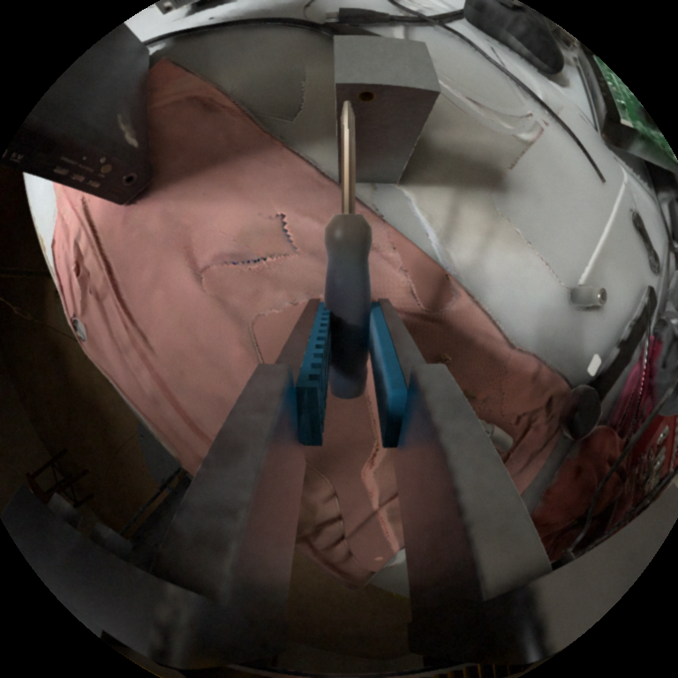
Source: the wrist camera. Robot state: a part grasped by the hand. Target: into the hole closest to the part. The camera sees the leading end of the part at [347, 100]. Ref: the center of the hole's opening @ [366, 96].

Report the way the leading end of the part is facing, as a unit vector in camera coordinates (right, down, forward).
[-0.01, -0.88, -0.47]
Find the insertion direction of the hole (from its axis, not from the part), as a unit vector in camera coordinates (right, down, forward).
[-0.02, -0.99, -0.13]
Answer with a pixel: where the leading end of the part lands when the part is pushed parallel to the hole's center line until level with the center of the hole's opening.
[347, 96]
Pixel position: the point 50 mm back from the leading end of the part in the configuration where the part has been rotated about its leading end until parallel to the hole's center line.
[353, 259]
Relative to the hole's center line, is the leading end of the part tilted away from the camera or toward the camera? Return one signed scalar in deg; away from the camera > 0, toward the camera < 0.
-20
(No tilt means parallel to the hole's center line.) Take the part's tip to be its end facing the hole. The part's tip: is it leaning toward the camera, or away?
toward
